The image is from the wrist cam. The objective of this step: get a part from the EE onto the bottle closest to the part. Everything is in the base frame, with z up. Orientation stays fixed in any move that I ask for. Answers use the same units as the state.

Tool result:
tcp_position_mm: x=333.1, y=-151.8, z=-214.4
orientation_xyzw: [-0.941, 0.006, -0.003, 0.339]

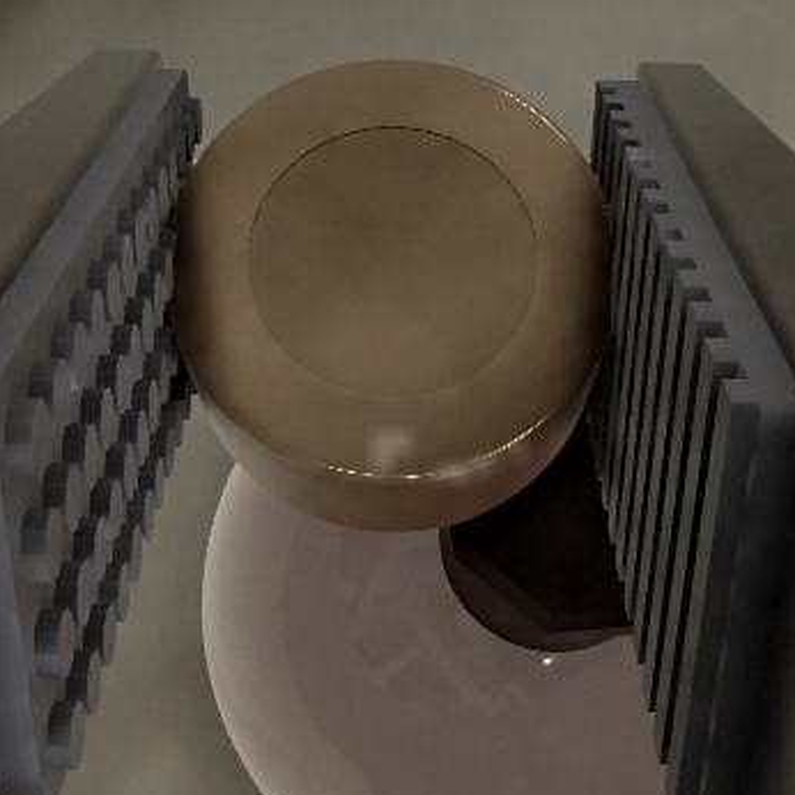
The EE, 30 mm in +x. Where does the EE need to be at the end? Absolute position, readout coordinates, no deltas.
x=363.1, y=-151.8, z=-214.4
